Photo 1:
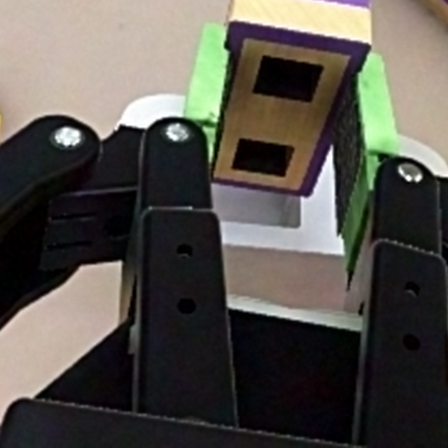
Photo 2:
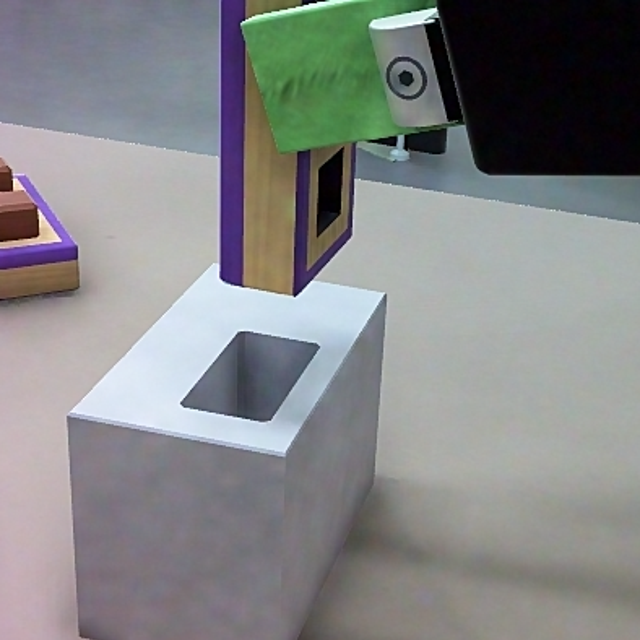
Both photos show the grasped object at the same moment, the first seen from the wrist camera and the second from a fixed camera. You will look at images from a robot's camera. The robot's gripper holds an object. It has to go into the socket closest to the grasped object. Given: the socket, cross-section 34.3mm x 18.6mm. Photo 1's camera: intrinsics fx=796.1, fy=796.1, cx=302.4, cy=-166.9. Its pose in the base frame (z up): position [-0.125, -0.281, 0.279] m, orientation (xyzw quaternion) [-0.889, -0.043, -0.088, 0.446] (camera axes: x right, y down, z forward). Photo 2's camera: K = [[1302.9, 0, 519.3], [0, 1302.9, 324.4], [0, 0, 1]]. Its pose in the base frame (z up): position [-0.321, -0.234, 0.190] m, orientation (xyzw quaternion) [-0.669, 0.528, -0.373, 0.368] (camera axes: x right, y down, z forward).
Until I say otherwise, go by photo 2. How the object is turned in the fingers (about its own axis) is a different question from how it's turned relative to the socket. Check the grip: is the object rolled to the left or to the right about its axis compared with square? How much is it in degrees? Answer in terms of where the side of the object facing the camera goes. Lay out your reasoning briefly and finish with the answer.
Across its leading end, its midline runs from (250,253) to (327,268)
Square in the fingers, that would run from (250,253) to (326,268)
So it's rolled about 1° to the right
Final answer: 1 deg right

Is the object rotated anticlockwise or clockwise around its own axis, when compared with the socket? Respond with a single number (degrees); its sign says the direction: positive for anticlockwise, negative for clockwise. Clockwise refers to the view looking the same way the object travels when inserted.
-3

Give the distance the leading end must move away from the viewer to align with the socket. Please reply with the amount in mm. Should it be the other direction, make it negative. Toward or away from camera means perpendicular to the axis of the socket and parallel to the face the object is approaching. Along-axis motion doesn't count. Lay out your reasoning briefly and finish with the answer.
Photo 2: leading end at (288,261), socket at (253,373)
Photo 1: leading end at (254,163), socket at (244,192)
Let g be the gap along the axis, d the offset away from photo 2's camera, and s the offset to the right in photo 2
s ≈ 6.3 mm
In photo 2 it looks 22.0 mm out along the axis: 0.87 g + 0.5 d - 0.01 s = 22.0
In photo 1 it looks 0.6 mm across the axis (right is positive): 0.86 d + 0.51 s = 0.6
Solving: g = 27.1 mm, d = -3.0 mm
Final answer: 3.0

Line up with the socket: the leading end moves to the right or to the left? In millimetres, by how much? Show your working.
Leading end at (288,261), socket at (253,373)
Gap along the axis ≈ 27.2 mm
Pushed straight in, it lands at (284,381)
Its miss has a component of 31.4 px to the right
Scale that way ≈ 4.97 px/mm
Offset = 31.4 / 4.97 = 6.3 mm
Final answer: 6.3 mm left

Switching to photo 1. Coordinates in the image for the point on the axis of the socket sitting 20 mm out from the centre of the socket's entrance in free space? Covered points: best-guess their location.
(255,155)

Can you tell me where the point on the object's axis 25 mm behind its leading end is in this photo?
(271,109)

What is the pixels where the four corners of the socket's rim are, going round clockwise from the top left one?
(189,157), (301,168), (301,229), (182,217)

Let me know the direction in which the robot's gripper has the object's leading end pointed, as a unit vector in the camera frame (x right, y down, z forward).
[-0.21, 0.79, 0.58]

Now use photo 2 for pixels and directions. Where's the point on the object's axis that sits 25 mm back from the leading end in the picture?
(292,138)

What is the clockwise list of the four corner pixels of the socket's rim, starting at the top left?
(239,329), (322,344), (268,423), (177,406)

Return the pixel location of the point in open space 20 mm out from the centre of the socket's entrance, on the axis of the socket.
(255,286)

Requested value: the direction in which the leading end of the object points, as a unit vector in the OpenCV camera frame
[-0.10, 0.89, 0.44]

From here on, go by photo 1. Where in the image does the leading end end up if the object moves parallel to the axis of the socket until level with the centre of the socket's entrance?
(239,215)
